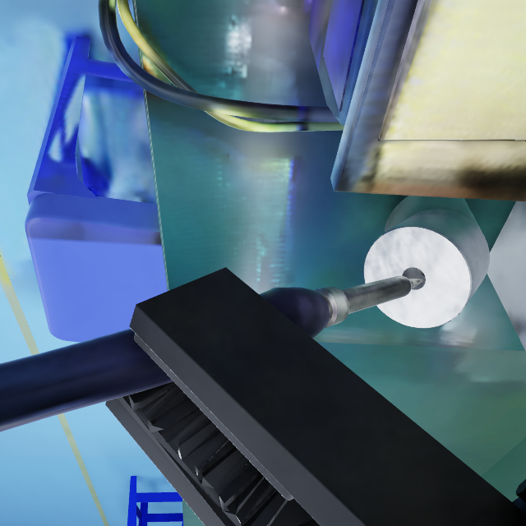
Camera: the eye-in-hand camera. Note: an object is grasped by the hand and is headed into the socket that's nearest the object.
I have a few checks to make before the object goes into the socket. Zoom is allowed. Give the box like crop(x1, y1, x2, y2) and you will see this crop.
crop(390, 230, 490, 330)
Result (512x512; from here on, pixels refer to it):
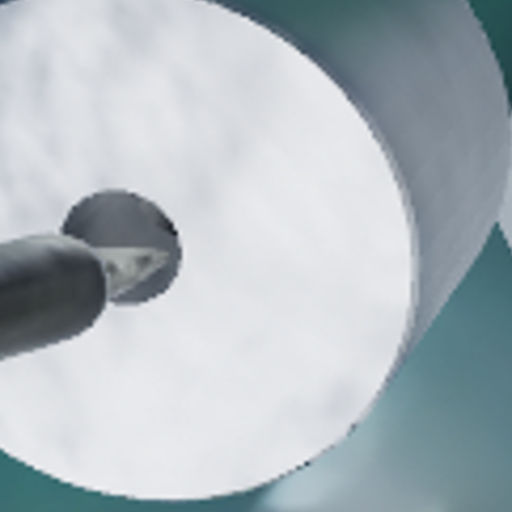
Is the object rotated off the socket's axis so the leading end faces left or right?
Right
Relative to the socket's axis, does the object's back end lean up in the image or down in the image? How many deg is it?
Up, 7°
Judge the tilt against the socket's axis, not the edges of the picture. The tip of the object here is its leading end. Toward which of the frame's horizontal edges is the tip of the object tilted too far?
Toward the bottom edge
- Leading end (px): (164, 256)
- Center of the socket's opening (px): (119, 247)
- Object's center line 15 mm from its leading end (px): (67, 282)
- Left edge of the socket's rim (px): (59, 234)
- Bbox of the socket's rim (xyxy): [60, 189, 181, 305]
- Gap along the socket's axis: 1 mm
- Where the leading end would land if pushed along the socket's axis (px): (170, 250)
